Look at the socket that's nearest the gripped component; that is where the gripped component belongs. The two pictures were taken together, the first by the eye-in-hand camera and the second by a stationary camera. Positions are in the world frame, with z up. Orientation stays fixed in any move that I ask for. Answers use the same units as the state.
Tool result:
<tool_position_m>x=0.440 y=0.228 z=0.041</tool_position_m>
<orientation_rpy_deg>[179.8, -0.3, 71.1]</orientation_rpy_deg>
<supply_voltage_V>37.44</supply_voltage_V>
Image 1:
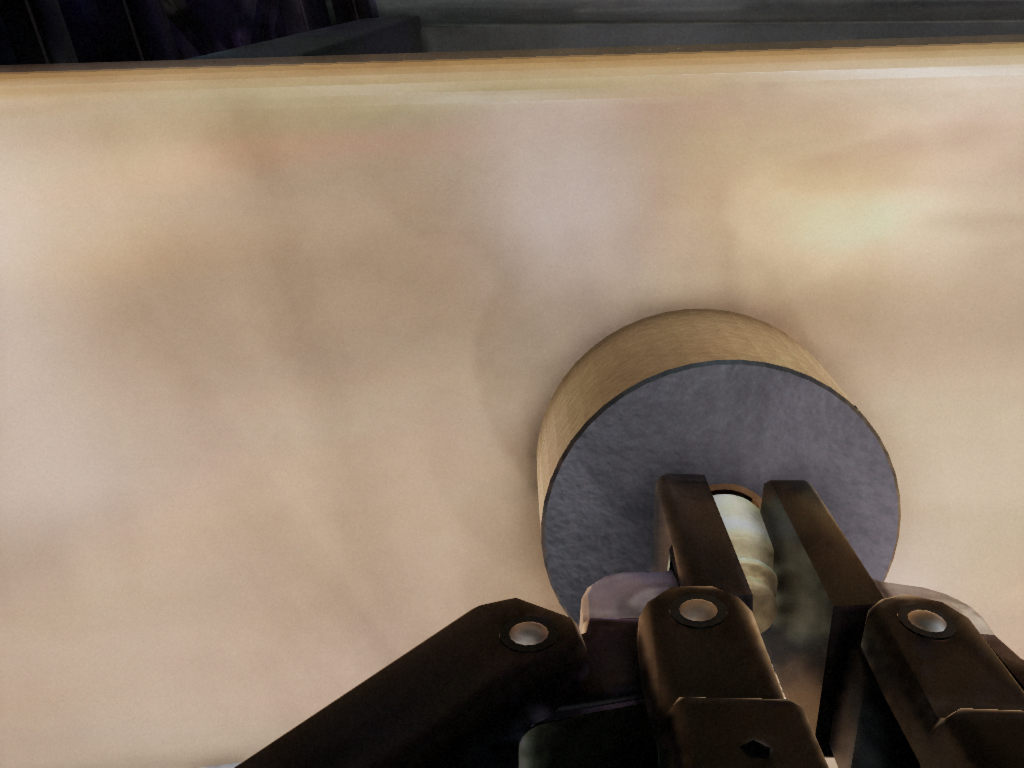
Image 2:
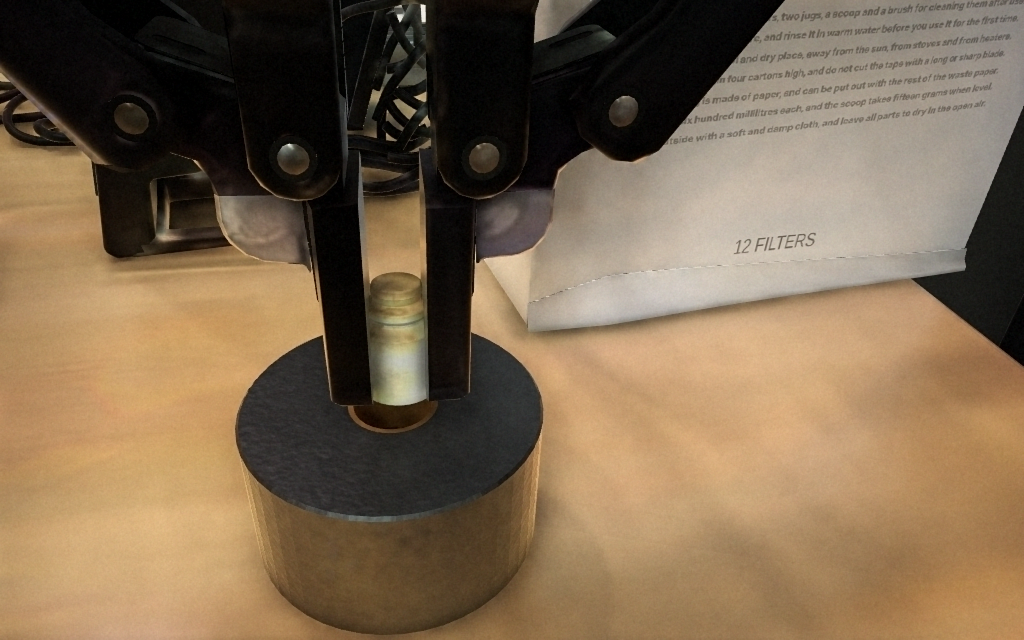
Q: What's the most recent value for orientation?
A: [179.8, -0.3, 71.1]

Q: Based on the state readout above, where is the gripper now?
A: x=0.440 y=0.228 z=0.041
